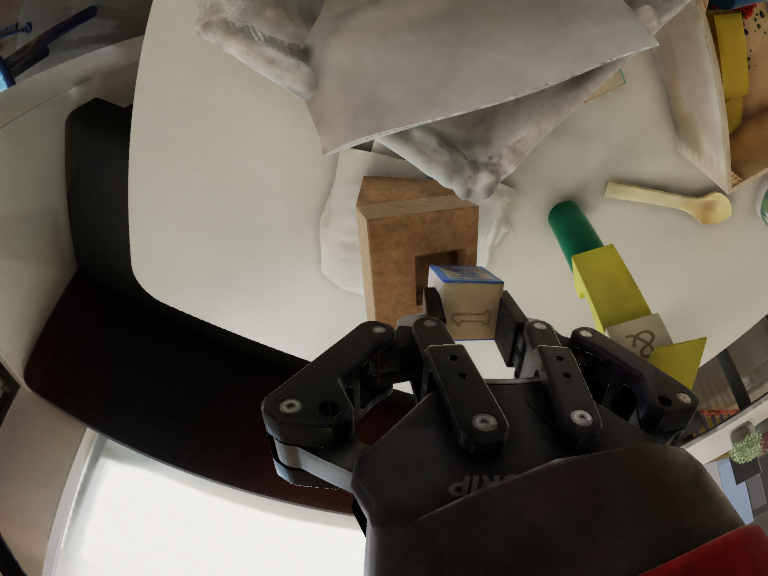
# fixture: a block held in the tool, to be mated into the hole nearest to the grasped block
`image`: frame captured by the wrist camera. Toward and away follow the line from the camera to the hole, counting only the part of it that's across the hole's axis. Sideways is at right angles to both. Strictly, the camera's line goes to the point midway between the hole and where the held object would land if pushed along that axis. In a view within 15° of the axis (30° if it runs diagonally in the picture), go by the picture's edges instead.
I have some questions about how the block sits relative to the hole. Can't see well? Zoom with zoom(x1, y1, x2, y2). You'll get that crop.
zoom(400, 230, 530, 360)
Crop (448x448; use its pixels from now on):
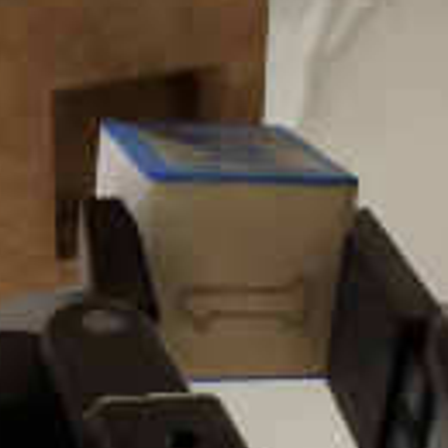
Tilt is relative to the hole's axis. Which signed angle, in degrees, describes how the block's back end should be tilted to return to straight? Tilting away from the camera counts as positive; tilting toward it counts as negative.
+13.8°
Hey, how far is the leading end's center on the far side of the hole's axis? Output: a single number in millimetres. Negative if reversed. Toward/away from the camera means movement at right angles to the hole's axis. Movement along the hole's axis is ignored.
2.4
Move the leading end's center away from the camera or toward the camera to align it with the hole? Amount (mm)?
Toward, 2.4 mm
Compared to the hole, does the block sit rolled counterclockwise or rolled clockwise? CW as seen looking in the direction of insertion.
Clockwise
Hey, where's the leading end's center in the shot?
(185, 214)
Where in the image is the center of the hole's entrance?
(142, 163)
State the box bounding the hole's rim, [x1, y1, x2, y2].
[51, 62, 229, 262]
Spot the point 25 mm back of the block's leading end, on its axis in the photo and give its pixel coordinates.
(234, 270)
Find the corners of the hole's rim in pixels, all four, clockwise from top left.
(51, 90), (229, 62), (222, 228), (55, 262)
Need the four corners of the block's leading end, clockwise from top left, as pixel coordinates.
(100, 118), (284, 124), (262, 302), (84, 303)
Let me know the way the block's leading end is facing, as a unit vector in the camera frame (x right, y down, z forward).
[-0.09, -0.30, 0.95]
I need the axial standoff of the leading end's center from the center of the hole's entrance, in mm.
14.8 mm
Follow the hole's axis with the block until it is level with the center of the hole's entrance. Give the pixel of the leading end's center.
(148, 174)
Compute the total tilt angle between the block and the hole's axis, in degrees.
13.8 degrees
